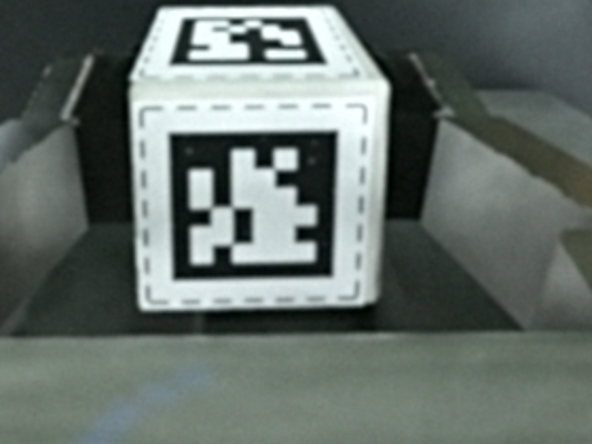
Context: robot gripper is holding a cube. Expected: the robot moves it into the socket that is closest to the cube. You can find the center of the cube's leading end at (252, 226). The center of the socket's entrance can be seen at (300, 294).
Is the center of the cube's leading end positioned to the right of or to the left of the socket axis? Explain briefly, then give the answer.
Leading end at (252, 226), socket at (300, 294)
Gap along the axis ≈ 10.8 mm
Pushed straight in, it lands at (252, 293)
Its miss has a component of 47.8 px left
Scale that way ≈ 6.63 px/mm
Offset = 47.8 / 6.63 = 7.2 mm
So: Left
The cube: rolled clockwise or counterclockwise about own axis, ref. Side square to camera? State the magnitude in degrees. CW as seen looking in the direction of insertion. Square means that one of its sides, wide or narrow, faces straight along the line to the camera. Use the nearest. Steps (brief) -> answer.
Across its leading end, its midline runs from (152, 228) to (350, 224)
Square to the camera, that would run from (153, 224) to (352, 228)
So it's rolled about 3° counterclockwise
So: Counterclockwise, 3°
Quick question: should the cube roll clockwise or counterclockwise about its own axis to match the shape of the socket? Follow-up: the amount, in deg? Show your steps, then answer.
Across its leading end, its midline runs from (152, 228) to (350, 224)
Matched to the socket, that would run from (152, 227) to (351, 225)
So it's rolled about 1° counterclockwise
So: Clockwise, 1°
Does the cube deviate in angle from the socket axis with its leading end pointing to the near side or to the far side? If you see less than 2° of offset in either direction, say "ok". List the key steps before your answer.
If it were straight, the cube would be seen about 57° from end-on
It's seen about 52° from end-on
Its back end leans 57 - 52 = 5° to the near side, so its leading end points to the far side
So: Far side
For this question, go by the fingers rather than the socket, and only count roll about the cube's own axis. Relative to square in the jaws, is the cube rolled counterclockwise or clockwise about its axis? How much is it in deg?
Counterclockwise, 1°
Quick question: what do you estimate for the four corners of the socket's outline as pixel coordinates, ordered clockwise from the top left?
(202, 230), (374, 228), (446, 390), (187, 393)
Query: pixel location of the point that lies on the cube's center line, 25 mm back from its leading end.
(252, 69)
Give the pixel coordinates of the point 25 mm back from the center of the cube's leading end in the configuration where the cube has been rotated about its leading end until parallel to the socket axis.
(251, 63)
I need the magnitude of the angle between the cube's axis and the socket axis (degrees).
6°
